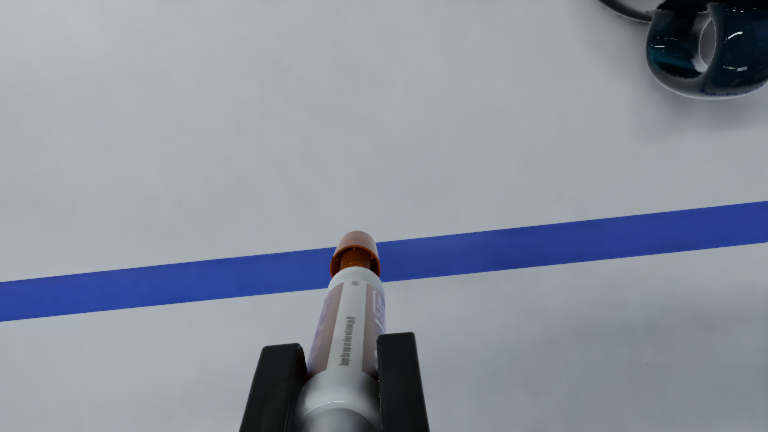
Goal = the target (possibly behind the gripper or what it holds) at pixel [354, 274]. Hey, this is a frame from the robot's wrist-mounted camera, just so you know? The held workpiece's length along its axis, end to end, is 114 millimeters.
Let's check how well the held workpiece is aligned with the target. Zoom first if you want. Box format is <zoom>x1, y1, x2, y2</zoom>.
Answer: <zoom>280, 210, 440, 370</zoom>
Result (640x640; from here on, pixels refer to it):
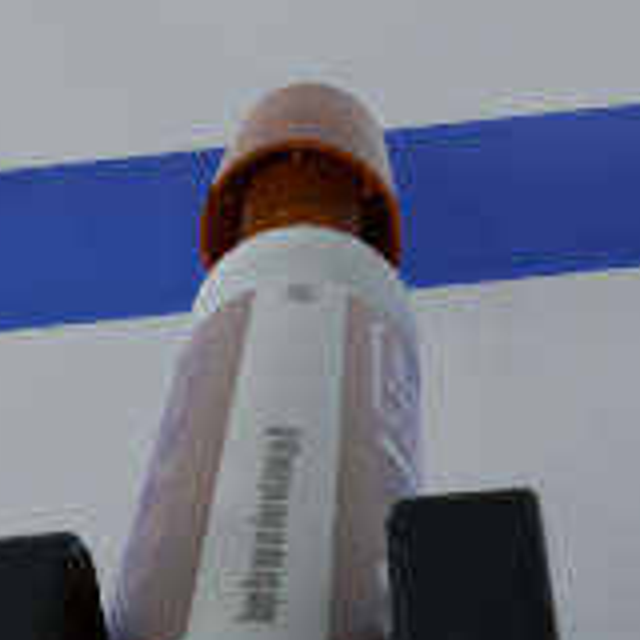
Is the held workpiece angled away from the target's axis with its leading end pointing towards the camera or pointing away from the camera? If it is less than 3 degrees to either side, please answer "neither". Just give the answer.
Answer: Away
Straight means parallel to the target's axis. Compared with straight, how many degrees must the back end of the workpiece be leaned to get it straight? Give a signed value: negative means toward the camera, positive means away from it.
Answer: +8.1°
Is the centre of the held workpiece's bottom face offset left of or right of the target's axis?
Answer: Right
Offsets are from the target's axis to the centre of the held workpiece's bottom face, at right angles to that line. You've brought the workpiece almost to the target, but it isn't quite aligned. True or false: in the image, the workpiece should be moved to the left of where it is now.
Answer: True
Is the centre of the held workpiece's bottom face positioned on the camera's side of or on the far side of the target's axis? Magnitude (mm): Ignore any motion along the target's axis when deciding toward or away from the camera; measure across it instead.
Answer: Camera's side, 4 mm
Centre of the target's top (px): (298, 259)
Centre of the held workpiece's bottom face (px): (303, 335)
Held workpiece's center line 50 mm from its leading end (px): (277, 567)
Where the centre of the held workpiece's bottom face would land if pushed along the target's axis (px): (316, 220)
